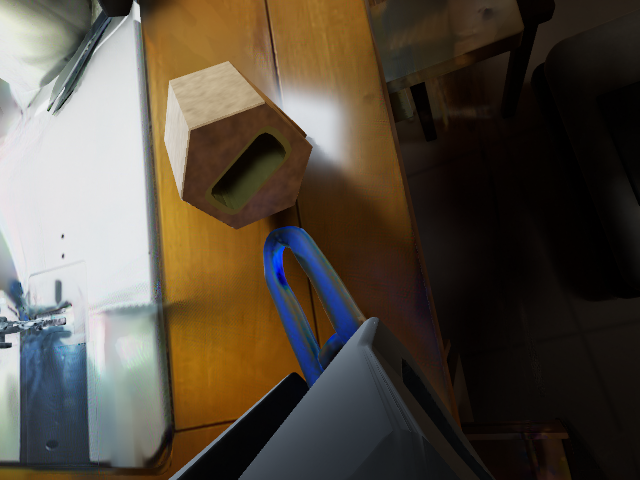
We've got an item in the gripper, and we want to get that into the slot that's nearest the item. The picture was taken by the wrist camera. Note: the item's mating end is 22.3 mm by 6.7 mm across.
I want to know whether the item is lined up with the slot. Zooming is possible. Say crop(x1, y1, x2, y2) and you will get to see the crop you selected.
crop(100, 60, 420, 380)
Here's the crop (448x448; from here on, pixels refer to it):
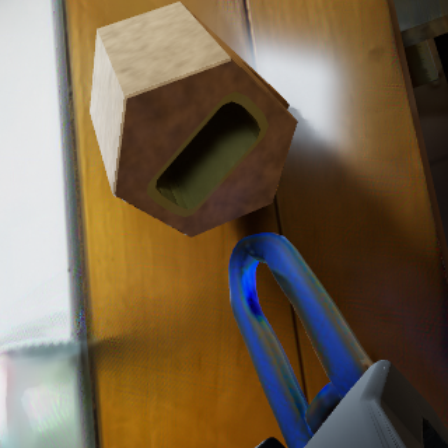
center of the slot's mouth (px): [209, 157]
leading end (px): [246, 242]
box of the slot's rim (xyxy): [156, 102, 258, 208]
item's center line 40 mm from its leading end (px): [319, 386]
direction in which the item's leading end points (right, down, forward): [-0.43, -0.74, 0.52]
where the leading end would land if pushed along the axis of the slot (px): [233, 219]
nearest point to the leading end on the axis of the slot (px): [222, 180]
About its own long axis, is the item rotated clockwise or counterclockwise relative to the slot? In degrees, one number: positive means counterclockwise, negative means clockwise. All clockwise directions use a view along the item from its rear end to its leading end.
0
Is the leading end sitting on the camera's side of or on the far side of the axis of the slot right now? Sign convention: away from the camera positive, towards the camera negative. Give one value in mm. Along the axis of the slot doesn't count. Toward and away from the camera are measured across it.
19.3
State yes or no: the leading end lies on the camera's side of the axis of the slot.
no
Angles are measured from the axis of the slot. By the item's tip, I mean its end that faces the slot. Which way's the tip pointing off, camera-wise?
Toward the camera.
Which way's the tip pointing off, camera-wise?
Toward the camera.
